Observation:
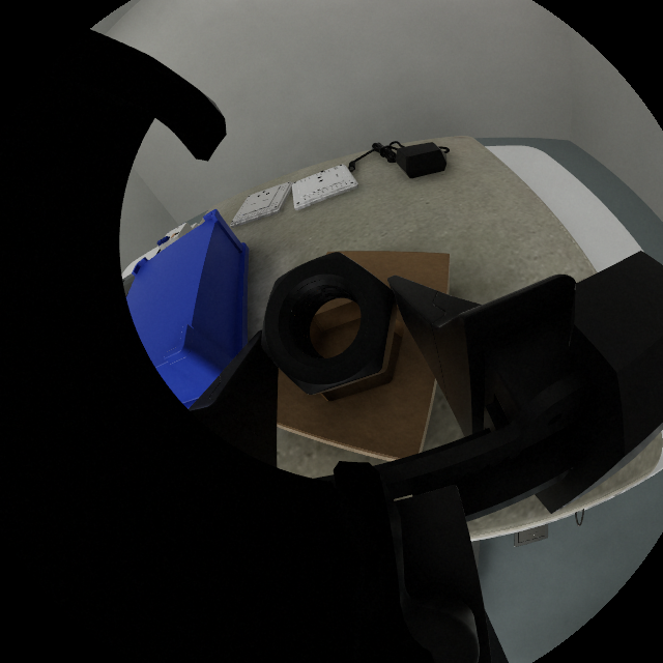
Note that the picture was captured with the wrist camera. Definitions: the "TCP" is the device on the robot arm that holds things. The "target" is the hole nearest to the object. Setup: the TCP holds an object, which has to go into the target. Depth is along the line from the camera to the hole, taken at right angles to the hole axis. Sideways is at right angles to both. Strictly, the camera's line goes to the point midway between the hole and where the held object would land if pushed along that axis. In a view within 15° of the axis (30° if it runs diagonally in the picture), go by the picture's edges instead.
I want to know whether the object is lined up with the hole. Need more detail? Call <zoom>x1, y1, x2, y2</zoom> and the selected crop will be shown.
<zoom>240, 210, 430, 400</zoom>
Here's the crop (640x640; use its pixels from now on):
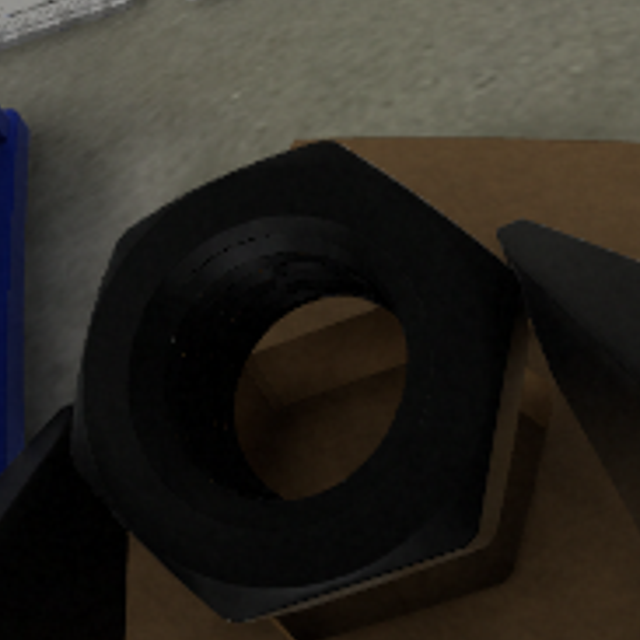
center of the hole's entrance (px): (362, 455)
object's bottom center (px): (336, 405)
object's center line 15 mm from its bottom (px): (307, 388)
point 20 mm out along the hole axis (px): (323, 387)
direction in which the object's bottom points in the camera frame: [0.29, 0.15, 0.95]
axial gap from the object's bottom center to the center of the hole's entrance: 13 mm
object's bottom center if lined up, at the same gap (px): (337, 411)
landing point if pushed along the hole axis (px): (361, 449)

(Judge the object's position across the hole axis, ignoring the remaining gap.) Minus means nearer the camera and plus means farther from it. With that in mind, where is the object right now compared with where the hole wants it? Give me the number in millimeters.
+1 mm

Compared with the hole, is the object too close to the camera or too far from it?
Too far

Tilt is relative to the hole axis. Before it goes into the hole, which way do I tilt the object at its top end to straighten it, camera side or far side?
Far side

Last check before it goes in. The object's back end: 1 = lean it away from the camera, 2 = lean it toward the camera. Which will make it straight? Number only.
1
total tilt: 24°
